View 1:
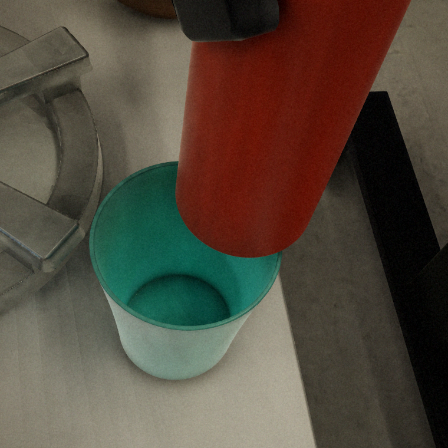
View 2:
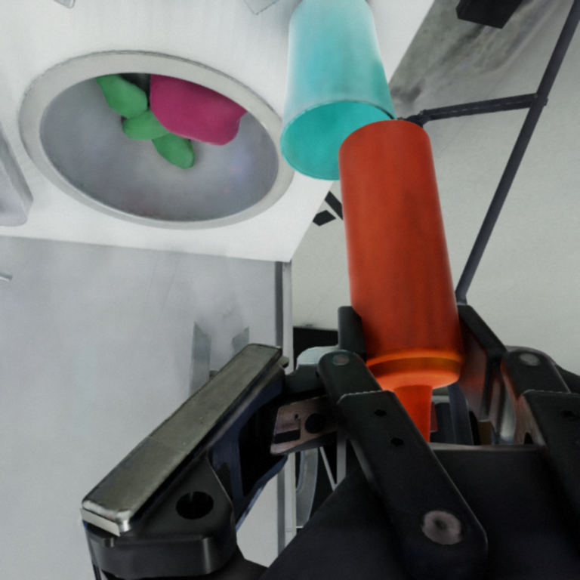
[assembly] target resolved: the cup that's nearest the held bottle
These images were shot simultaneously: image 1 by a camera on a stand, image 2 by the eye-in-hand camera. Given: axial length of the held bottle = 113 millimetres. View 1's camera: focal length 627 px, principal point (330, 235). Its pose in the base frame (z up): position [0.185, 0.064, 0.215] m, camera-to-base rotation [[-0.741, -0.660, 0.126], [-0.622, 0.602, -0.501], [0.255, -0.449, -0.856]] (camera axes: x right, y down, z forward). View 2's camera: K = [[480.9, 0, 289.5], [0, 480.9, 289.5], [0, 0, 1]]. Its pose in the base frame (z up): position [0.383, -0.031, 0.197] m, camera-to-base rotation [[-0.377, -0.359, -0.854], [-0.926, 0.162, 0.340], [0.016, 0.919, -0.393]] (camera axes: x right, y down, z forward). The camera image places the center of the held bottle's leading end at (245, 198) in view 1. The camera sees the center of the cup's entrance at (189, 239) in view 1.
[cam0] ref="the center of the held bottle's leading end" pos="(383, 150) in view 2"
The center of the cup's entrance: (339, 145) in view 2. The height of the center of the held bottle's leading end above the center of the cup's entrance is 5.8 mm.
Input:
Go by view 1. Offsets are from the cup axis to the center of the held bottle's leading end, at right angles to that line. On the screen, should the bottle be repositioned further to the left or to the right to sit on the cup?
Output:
It should be repositioned further to the left.
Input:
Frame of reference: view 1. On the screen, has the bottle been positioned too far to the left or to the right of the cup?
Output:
It has been positioned too far to the right.
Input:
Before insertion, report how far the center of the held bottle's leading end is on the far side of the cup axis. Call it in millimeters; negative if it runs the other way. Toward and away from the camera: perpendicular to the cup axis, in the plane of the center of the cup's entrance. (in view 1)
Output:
+12.2
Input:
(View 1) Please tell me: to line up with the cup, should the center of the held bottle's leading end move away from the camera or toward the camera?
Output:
toward
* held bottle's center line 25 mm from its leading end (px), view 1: (260, 143)
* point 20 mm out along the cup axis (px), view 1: (195, 201)
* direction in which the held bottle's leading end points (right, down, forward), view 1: [-0.26, 0.45, 0.86]
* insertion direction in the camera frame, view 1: [-0.25, 0.45, 0.86]
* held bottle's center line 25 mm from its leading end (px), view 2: (389, 204)
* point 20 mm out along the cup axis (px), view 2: (342, 186)
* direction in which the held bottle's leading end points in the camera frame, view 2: [-0.02, -0.92, 0.39]
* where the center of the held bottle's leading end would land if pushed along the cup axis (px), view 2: (381, 138)
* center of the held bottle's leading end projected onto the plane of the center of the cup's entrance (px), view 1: (242, 208)
